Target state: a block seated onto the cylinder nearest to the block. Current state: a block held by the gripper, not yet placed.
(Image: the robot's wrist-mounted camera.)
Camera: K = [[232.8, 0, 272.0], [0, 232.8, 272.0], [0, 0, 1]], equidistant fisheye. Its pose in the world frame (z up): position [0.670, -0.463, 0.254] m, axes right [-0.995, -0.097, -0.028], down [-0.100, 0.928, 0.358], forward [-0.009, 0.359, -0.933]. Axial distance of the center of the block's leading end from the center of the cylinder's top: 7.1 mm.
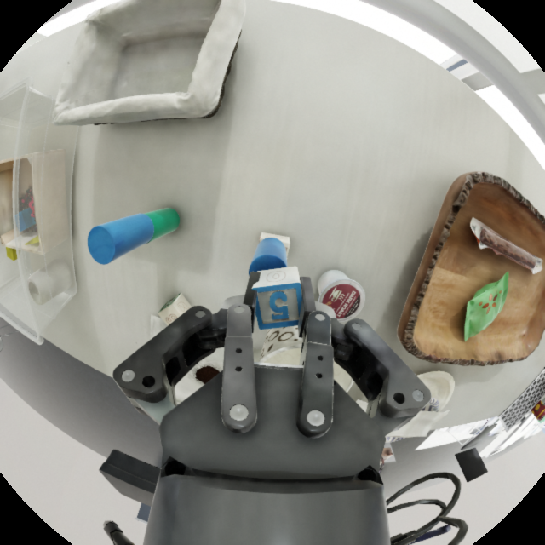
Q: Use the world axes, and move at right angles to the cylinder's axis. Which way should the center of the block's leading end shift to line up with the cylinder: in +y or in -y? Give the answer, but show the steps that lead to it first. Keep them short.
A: Move right ≈ -8.6 mm, along [-1.00, -0.04, 0.00]
Move away from the camera ≈ -7.7 mm, along [-0.04, 1.00, 0.00]
y: -8.6 × -0.04 + -7.7 × 1.0 = -7.4 mm
=> -y
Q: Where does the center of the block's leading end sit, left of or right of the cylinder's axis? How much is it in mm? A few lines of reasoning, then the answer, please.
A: Leading end at (279, 287), cylinder at (268, 273)
Gap along the axis ≈ 7.1 mm
Pushed straight on, it lands at (279, 283)
Its miss has a component of 11.6 px right
Scale that way ≈ 1.35 px/mm
Offset = 11.6 / 1.35 = 8.6 mm
=> right, 8.6 mm
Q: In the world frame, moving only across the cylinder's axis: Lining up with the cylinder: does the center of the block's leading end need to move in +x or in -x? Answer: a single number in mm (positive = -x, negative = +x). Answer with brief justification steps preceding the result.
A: Move right ≈ -8.6 mm, along [-1.00, -0.04, 0.00]
Move away from the camera ≈ -7.7 mm, along [-0.04, 1.00, 0.00]
x: -8.6 × -1.0 + -7.7 × -0.04 = 8.9 mm
=> -8.9
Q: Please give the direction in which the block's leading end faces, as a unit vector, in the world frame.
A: [0.00, 0.00, -1.00]
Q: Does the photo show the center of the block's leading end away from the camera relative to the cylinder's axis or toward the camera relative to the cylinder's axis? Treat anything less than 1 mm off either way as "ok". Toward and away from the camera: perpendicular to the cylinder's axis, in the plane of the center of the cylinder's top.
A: away
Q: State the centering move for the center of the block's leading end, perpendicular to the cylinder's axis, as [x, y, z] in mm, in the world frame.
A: [9.0, -7.3, 0.0]
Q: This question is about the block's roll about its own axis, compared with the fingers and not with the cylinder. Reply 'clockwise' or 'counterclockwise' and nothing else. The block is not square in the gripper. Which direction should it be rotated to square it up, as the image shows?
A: clockwise
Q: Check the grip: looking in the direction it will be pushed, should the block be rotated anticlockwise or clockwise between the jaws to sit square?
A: It should be rotated clockwise between the jaws.
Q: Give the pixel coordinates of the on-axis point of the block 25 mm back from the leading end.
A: (279, 304)
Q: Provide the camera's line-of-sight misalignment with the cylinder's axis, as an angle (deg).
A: 21 degrees
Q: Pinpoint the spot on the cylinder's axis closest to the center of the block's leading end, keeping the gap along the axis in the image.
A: (267, 277)
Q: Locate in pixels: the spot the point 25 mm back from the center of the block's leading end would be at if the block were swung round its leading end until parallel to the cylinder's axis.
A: (279, 304)
